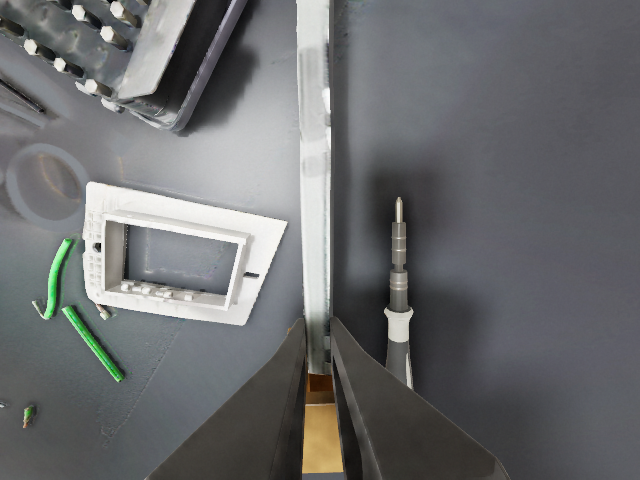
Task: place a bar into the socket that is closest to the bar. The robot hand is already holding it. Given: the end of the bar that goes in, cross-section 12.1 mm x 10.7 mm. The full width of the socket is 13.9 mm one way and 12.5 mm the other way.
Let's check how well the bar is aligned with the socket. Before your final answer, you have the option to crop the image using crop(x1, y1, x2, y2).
crop(220, 270, 380, 430)
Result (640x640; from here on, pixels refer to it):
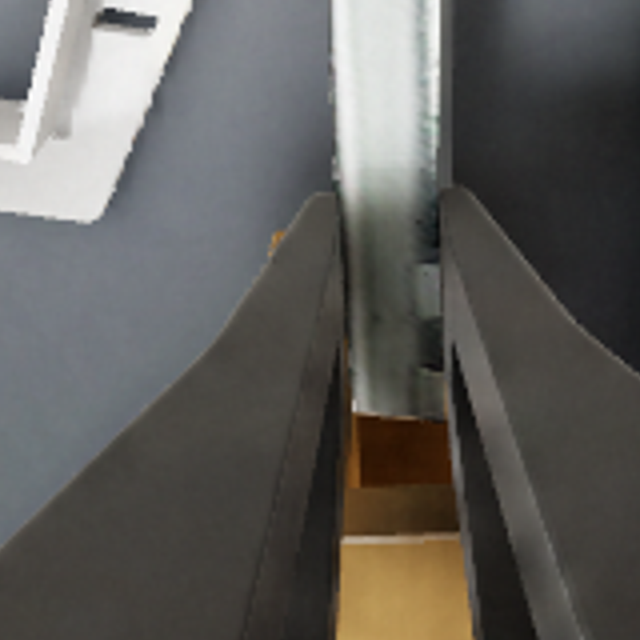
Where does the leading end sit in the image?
(405, 387)
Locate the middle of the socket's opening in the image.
(407, 437)
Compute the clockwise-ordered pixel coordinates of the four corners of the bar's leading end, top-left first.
(370, 349), (457, 357), (444, 429), (349, 420)
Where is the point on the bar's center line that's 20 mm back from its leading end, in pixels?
(401, 225)
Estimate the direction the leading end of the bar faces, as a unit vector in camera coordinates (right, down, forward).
[0.02, 0.98, 0.20]
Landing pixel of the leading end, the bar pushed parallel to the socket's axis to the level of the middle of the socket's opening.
(406, 410)
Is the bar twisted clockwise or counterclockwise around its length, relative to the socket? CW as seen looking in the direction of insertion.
Clockwise
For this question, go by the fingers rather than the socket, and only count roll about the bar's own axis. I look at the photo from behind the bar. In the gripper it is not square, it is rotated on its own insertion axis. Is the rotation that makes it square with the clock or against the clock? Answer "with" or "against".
against
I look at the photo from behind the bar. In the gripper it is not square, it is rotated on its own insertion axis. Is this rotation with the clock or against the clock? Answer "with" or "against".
with
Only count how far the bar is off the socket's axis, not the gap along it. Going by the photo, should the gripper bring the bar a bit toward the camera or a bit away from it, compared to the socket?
A bit toward the camera, 4.3 mm.
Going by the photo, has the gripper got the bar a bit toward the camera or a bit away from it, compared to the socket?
A bit away from the camera, 4.3 mm.
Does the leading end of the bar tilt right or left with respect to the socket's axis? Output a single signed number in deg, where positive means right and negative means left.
-1
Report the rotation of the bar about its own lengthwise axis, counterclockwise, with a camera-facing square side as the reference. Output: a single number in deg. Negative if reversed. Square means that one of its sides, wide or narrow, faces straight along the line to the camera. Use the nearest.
-10
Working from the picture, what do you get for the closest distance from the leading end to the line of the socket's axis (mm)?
4.3 mm
